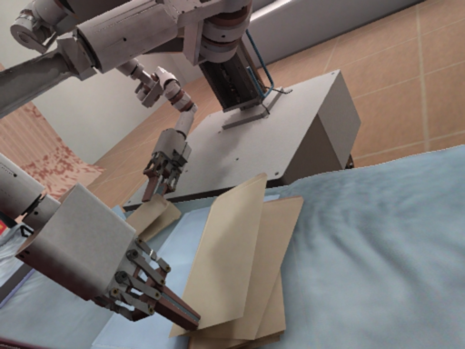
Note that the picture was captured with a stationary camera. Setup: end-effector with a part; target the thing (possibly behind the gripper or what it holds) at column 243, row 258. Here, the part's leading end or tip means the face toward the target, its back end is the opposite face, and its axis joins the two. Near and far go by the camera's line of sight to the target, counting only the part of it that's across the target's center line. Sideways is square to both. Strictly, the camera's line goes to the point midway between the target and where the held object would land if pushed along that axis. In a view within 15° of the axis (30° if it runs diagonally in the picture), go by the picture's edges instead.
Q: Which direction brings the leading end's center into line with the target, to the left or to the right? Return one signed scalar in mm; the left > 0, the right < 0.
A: -11
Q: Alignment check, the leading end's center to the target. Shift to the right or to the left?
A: Right
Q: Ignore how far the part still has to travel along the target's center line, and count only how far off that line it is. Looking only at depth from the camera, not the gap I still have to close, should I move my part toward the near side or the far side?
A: Toward the near side.
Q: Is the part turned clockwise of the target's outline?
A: No.
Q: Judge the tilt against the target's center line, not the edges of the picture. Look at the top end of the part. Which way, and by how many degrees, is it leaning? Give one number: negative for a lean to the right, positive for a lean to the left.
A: +13°
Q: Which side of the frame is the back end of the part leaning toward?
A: Left
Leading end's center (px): (224, 245)
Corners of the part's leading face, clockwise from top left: (212, 202), (268, 172), (244, 313), (170, 335)
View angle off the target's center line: 55°
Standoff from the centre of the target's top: 26 mm
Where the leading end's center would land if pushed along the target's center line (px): (233, 258)
